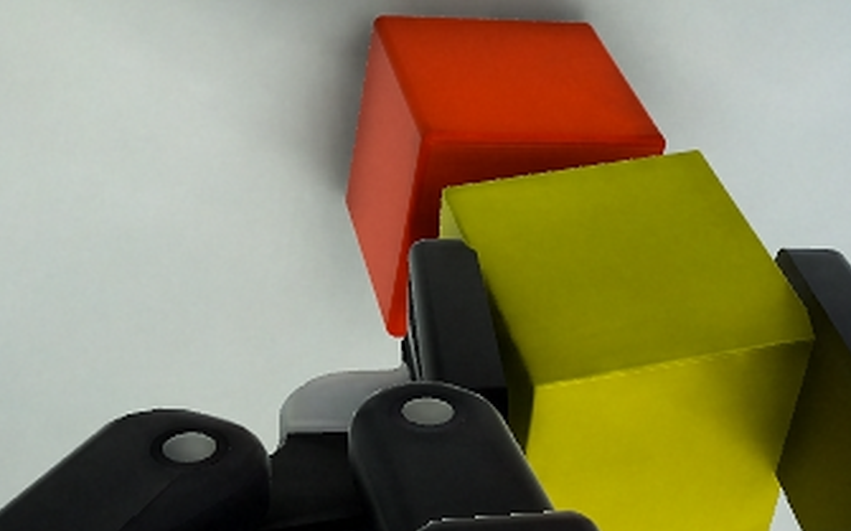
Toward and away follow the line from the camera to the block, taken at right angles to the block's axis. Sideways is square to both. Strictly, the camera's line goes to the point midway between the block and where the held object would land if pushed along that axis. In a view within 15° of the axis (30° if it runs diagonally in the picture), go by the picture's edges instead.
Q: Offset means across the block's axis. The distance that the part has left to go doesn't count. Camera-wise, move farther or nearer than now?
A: Farther

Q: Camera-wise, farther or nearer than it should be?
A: Nearer

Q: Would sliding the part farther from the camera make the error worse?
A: No

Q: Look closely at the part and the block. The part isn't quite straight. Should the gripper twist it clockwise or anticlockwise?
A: clockwise

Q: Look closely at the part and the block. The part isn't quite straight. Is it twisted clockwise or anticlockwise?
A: anticlockwise

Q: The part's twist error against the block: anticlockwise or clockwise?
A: The twist error is anticlockwise.

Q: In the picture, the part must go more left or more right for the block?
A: More left

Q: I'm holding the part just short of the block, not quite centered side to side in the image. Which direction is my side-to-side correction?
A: Leftward.

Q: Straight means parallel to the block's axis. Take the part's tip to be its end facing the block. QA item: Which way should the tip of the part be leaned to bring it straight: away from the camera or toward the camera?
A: The tip should be leaned 6.1° away from the camera.

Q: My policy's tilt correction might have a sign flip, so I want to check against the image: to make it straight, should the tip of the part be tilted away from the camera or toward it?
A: The tip should be tilted away from the camera.

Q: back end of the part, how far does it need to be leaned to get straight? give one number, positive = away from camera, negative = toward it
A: -6.1°
